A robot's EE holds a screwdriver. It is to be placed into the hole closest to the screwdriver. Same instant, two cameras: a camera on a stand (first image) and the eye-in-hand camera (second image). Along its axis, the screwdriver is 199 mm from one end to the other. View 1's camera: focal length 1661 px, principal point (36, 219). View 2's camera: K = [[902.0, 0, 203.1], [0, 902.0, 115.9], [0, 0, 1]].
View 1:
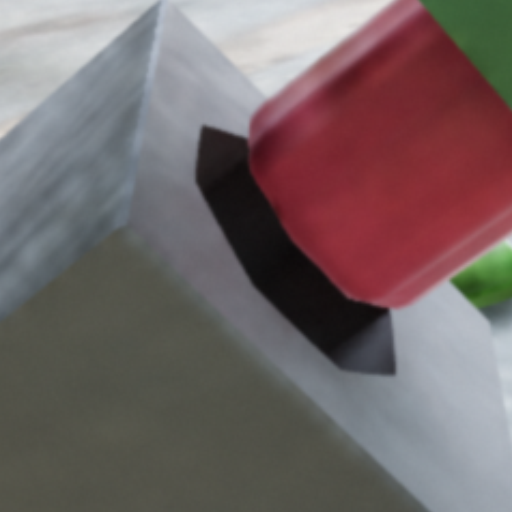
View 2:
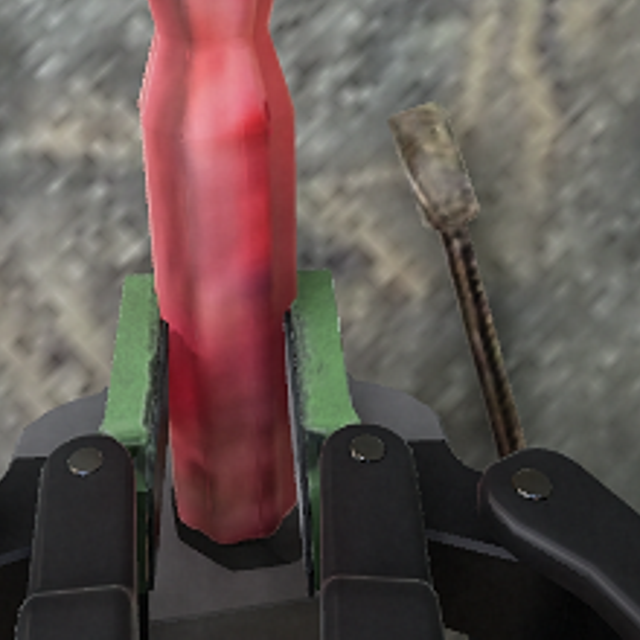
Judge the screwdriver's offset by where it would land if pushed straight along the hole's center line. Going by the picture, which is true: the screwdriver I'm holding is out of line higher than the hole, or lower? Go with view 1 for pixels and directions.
higher

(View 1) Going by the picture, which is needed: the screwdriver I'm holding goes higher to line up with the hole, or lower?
lower

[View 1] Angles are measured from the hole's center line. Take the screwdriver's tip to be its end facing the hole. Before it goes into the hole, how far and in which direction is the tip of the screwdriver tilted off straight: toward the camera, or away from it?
4° toward the camera

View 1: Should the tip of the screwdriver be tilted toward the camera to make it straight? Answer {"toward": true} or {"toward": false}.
{"toward": false}

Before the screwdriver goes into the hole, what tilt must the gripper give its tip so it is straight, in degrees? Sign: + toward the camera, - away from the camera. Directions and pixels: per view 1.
-4°

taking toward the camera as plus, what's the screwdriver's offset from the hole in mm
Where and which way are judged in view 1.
-2 mm

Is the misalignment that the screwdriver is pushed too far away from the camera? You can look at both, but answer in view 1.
Yes

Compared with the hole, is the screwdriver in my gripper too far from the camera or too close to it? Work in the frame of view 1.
It's too far from the camera.
